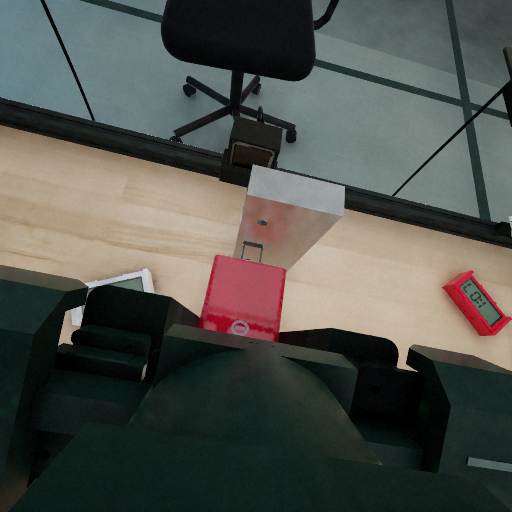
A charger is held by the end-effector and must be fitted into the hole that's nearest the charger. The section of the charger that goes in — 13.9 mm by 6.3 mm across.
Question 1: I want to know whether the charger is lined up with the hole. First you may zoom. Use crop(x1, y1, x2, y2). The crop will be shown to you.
crop(170, 200, 290, 320)
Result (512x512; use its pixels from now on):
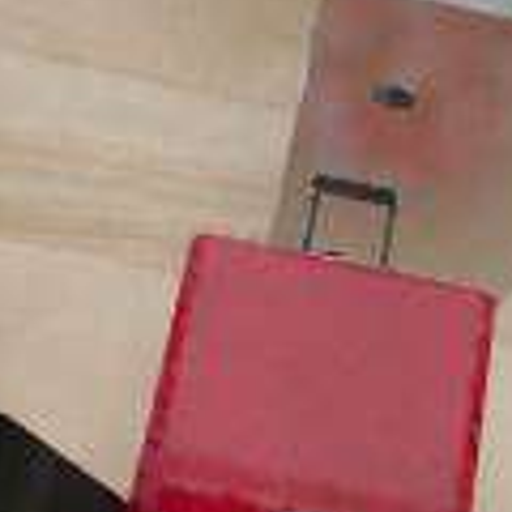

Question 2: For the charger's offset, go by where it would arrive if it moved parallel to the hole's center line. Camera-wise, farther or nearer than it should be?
Nearer

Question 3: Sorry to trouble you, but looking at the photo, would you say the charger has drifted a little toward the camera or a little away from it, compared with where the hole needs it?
toward
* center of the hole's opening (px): (355, 190)
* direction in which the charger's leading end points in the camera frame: [0.16, -0.91, 0.39]
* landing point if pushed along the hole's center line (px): (356, 183)
